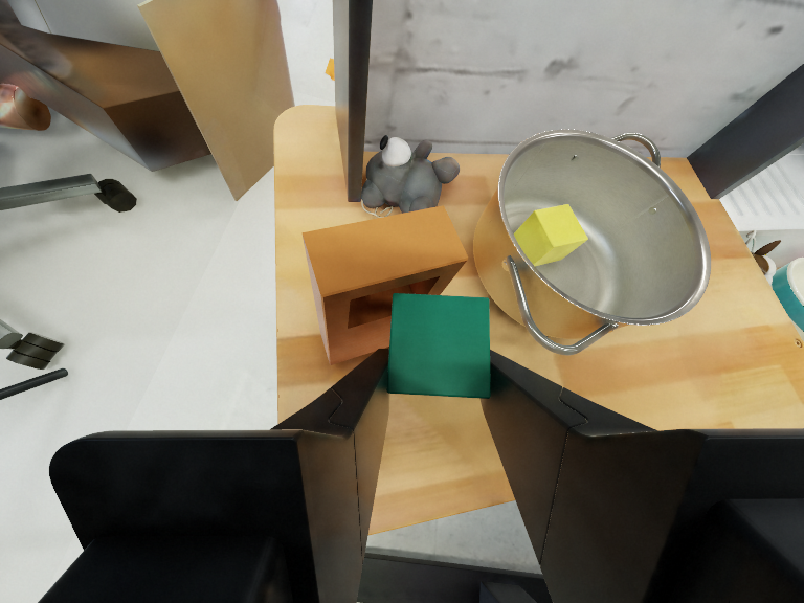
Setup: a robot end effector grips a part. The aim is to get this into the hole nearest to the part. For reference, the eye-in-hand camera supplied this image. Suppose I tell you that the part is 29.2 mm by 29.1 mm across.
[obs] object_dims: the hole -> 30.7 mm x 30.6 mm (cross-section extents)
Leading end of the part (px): [436, 305]

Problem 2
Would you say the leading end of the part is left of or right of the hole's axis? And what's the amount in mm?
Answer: Right, 15.1 mm

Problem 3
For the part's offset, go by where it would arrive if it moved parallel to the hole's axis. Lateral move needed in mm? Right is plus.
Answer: -15.1 mm
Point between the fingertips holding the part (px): [426, 362]

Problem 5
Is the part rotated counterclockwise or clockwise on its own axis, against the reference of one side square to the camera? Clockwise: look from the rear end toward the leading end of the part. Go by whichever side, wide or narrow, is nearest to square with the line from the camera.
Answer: Clockwise
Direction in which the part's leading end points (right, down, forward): [0.05, -0.97, 0.24]
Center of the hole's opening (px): [390, 304]

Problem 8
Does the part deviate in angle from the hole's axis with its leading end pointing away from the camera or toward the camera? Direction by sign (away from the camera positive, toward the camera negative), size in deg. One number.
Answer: -1.0

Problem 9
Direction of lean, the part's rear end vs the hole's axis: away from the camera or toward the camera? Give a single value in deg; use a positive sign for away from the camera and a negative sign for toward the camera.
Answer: 1.0
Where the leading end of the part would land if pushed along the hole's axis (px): [428, 287]

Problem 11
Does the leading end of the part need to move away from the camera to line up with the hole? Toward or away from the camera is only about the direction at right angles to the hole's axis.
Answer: Yes

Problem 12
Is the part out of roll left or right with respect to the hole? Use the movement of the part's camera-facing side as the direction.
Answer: Left

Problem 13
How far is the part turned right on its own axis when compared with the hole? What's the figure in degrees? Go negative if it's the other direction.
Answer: -12.5

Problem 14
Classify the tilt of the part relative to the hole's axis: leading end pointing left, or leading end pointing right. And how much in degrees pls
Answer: Right, 23.4°

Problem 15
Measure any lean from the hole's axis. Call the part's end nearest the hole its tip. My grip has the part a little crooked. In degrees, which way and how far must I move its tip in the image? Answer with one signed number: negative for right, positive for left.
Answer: 23.4°
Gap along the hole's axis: 7.1 mm
